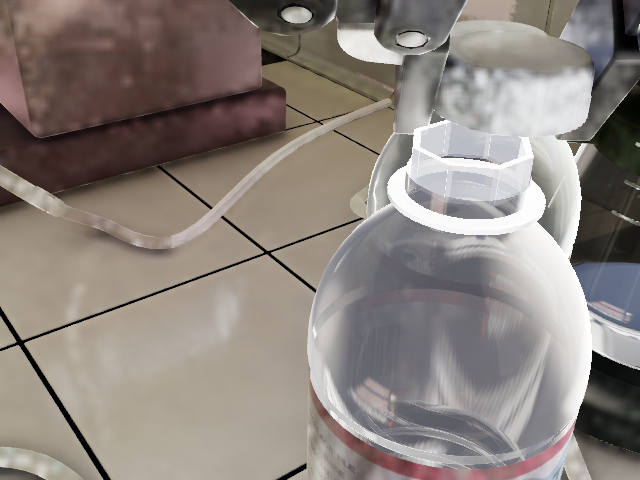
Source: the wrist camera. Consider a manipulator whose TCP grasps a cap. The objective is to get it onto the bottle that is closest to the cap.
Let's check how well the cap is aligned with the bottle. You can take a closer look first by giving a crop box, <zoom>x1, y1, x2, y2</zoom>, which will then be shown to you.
<zoom>280, 0, 640, 360</zoom>
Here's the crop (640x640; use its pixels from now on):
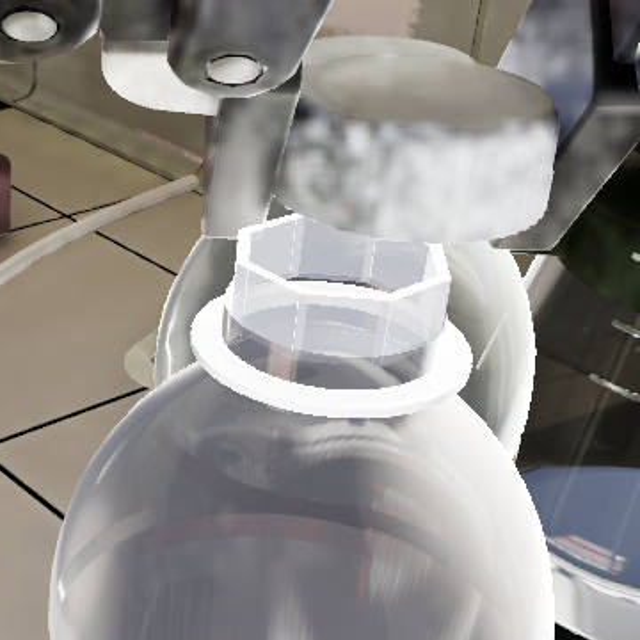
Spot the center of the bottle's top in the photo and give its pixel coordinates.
[341, 253]
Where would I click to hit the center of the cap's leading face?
[402, 191]
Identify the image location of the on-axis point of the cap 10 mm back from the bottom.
[416, 101]
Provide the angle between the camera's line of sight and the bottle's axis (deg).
67 degrees
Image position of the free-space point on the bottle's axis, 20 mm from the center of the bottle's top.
[365, 74]
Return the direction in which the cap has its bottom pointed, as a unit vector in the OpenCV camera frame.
[-0.02, 0.86, 0.51]
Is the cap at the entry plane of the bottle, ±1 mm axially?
no
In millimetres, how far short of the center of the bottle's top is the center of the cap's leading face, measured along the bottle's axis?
6.9 mm
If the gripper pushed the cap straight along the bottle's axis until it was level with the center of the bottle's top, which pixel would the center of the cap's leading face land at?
[393, 249]
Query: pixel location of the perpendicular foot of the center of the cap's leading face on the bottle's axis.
[349, 194]
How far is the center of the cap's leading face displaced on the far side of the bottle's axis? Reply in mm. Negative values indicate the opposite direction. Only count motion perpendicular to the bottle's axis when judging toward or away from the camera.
+2.6
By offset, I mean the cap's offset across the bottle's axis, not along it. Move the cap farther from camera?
No
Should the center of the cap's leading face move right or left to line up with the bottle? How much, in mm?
left, 5.6 mm
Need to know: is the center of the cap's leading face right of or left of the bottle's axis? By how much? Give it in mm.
right, 5.6 mm
